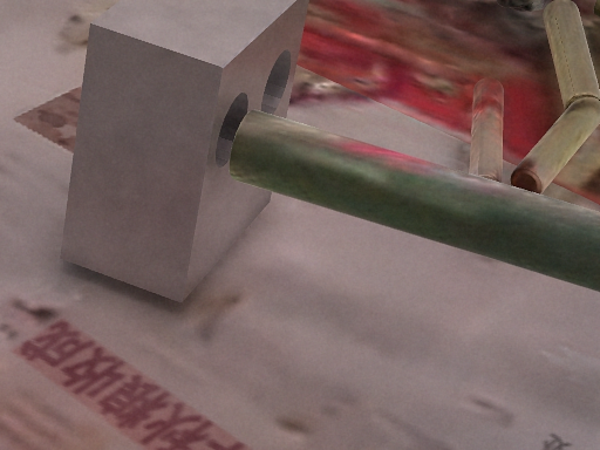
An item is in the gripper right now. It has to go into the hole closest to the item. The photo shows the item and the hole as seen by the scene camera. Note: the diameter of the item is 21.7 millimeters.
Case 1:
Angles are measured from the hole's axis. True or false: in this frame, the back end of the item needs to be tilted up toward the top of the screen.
False
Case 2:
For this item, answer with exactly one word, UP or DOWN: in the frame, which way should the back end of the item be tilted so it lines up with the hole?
DOWN
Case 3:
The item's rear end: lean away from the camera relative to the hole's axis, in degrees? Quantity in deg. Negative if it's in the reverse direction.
-2
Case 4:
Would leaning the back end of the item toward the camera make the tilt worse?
Yes
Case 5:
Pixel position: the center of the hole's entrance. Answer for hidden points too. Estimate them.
(232, 129)
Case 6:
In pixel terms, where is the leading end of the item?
(243, 144)
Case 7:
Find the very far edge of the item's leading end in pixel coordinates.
(253, 147)
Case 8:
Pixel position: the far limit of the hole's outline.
(242, 133)
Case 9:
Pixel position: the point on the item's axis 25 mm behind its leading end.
(320, 167)
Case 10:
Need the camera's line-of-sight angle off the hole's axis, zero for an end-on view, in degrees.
74
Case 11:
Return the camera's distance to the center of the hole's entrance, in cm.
55.1 cm
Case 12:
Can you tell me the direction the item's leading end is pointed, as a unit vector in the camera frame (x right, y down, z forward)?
[-0.92, -0.29, 0.26]
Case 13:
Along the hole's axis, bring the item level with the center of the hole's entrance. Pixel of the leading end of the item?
(225, 138)
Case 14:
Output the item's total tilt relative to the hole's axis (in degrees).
3
